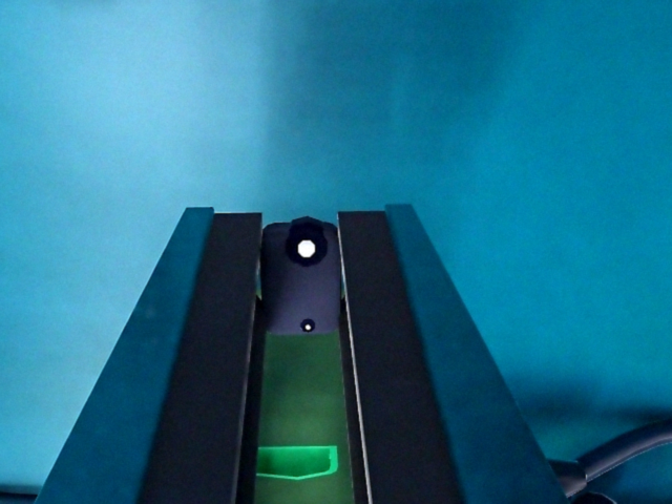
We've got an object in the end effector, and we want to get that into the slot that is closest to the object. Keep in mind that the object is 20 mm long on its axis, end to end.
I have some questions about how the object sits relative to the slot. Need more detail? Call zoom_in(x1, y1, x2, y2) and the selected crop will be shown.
zoom_in(90, 104, 490, 504)
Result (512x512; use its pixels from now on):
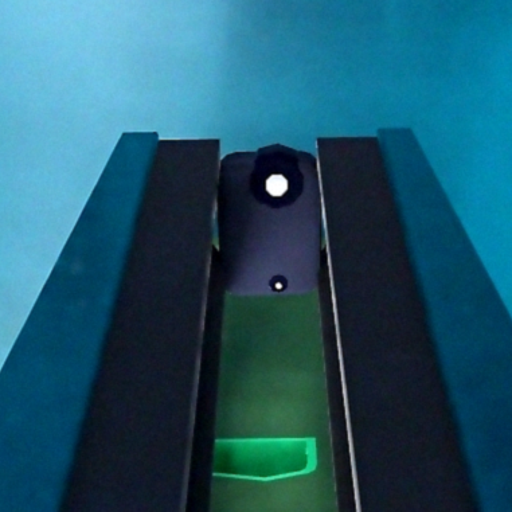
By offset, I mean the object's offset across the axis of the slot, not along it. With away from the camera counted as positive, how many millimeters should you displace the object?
-2.0 mm
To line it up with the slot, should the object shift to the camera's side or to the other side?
the camera's side
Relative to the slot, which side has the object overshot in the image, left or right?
Right
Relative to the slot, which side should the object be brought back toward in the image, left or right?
Left
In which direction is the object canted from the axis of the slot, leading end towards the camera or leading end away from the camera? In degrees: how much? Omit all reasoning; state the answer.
towards, 13.4°
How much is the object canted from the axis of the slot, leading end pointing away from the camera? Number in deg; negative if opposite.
-13.4
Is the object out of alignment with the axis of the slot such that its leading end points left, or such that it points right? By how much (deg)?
right, 1.1°
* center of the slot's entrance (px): [256, 459]
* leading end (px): [271, 291]
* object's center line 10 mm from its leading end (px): [270, 220]
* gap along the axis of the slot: 30.4 mm
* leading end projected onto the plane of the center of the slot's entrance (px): [270, 448]
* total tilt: 13.5°
